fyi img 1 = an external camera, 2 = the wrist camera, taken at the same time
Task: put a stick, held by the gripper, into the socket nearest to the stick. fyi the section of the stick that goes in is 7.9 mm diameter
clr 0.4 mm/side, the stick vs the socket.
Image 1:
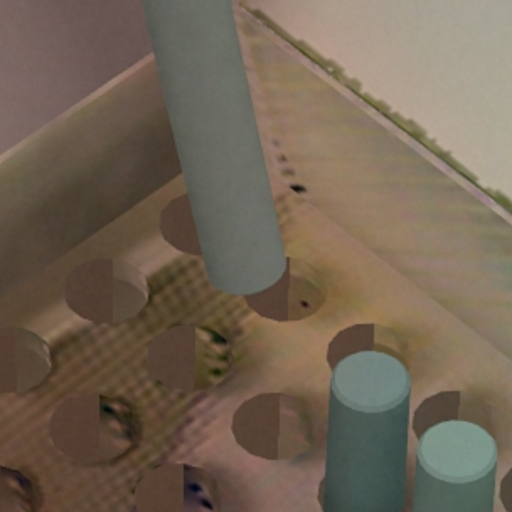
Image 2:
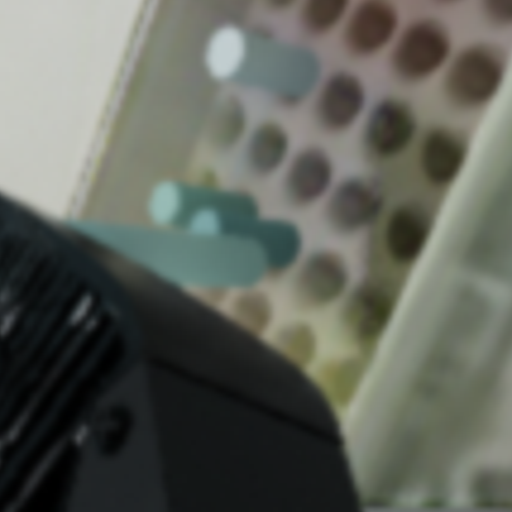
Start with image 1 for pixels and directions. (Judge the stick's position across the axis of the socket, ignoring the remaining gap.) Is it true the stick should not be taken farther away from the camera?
Yes

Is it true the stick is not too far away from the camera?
No

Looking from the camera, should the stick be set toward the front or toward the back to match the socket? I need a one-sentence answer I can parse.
It should be set toward the front.

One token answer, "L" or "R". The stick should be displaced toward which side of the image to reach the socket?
R

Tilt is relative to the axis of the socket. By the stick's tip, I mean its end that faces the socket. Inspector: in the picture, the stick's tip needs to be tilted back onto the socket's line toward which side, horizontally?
Left

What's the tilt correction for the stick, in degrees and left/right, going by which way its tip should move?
11° left

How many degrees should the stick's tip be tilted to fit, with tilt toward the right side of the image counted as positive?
-11°

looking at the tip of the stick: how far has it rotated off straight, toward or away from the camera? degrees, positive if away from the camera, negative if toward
-8°

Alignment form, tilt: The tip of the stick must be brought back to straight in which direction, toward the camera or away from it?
The tip must be brought back 8° away from the camera.
